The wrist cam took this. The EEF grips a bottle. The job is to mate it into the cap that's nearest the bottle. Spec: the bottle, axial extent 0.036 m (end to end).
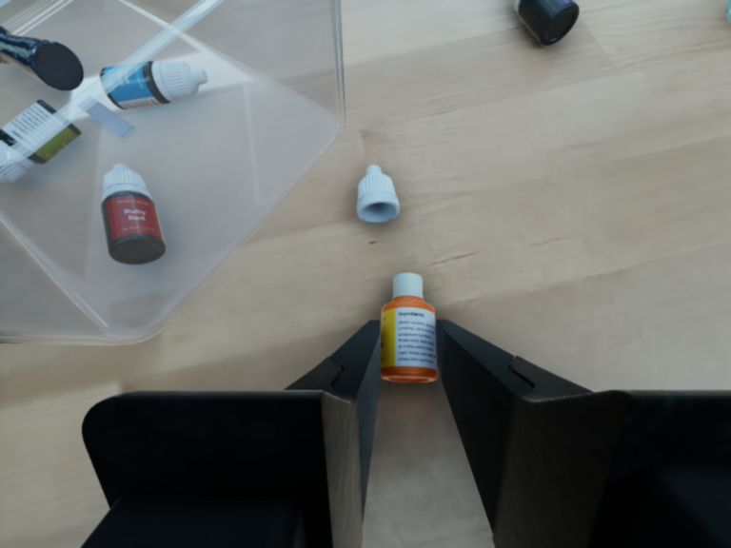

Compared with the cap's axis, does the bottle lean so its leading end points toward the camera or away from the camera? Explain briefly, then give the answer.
If it were straight, the bottle would be seen about 71° from end-on
It's seen about 65° from end-on
Its back end leans 71 - 65 = 6° toward the camera, so its leading end points away from the camera
Answer: away
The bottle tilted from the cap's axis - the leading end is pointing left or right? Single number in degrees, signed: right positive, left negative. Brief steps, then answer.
Leading end at (407, 278)
30 mm back along its center line: (408, 360)
If it were straight, that would be at (419, 361)
The difference has a component of 11.4 px left
At about 2.98 px/mm, that's 11.4 / 2.98 = 3.8 mm
Its back end leans asin(3.8 / 30) = 7° that way, so its leading end points right
Answer: 7
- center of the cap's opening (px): (378, 212)
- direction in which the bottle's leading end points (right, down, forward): [0.05, -0.90, 0.43]
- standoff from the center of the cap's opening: 28.7 mm
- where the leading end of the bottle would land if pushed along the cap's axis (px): (397, 212)
